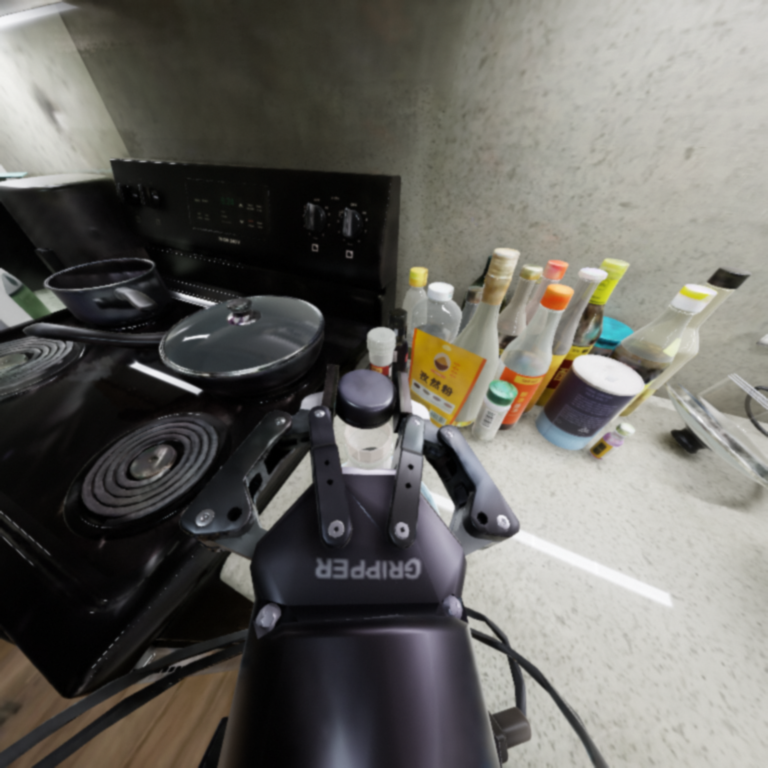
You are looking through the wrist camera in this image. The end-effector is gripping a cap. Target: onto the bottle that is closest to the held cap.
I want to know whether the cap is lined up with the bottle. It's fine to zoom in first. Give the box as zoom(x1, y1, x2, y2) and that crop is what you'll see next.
zoom(310, 390, 420, 500)
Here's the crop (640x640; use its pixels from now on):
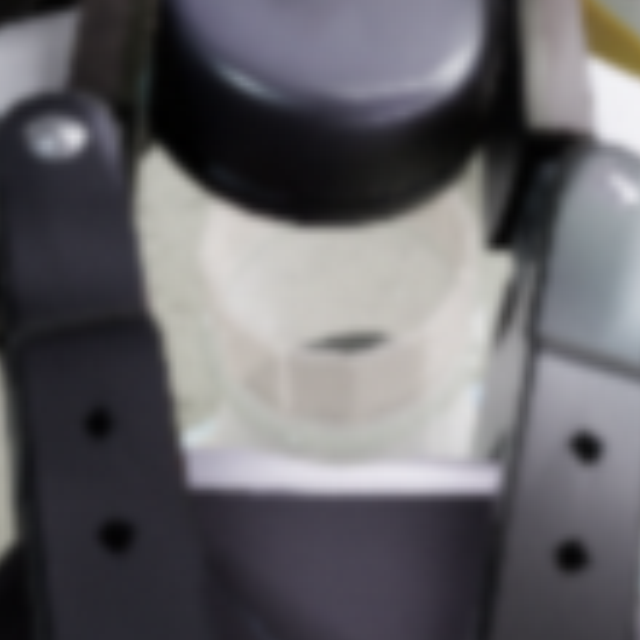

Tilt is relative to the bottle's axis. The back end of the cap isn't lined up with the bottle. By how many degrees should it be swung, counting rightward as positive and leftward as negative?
-9°

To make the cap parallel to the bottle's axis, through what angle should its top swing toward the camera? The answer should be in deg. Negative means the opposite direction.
1

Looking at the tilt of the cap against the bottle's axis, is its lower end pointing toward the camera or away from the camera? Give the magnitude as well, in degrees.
Toward, 1°

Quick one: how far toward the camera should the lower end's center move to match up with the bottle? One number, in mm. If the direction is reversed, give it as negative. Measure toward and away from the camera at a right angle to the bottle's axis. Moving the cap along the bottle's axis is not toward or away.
4.4

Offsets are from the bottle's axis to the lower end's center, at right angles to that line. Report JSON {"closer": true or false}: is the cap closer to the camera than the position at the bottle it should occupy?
{"closer": false}
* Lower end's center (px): (315, 91)
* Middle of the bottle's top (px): (340, 241)
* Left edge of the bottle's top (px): (200, 248)
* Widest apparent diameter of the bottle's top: 277 px
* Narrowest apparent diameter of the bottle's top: 225 px
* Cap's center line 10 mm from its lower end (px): (327, 31)
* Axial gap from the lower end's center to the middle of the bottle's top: 23.9 mm
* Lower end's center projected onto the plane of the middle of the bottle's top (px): (321, 214)
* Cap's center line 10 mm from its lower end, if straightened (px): (313, 32)
